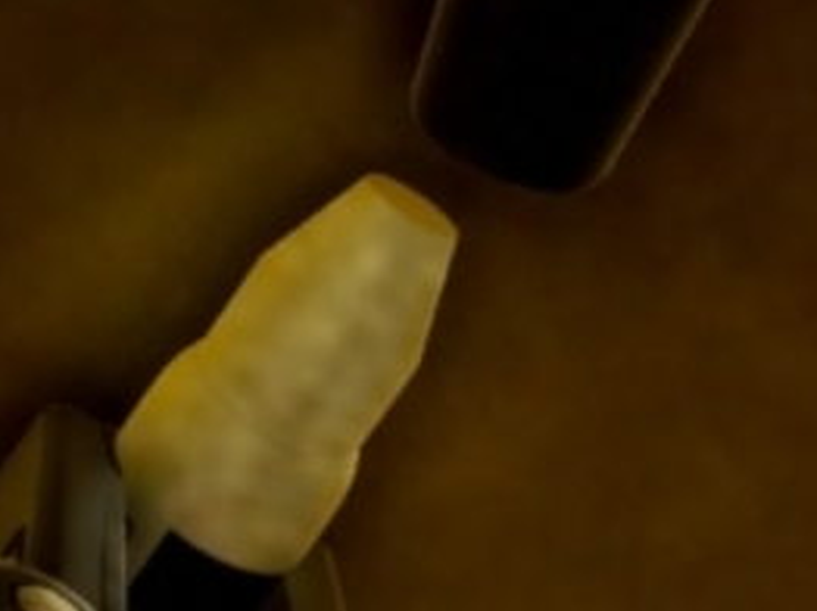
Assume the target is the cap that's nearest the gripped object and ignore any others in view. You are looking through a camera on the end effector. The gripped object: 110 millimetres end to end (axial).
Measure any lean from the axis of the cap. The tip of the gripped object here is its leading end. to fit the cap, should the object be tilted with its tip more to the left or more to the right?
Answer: left
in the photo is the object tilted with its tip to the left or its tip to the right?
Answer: right
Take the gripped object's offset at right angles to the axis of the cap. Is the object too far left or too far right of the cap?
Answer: left
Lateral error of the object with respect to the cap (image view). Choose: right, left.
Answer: Left
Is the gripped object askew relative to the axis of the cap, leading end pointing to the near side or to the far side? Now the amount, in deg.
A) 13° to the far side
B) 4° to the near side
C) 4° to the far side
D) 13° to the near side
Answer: A
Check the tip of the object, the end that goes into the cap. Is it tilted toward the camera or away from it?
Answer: Away from it
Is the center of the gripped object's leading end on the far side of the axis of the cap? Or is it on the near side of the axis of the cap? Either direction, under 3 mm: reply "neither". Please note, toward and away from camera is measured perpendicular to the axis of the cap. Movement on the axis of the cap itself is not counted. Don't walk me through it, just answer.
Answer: neither
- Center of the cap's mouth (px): (508, 131)
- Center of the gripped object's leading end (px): (412, 205)
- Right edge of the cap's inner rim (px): (603, 171)
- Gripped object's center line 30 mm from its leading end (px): (199, 510)
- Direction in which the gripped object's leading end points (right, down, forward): [0.53, -0.81, -0.25]
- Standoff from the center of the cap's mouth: 8 mm
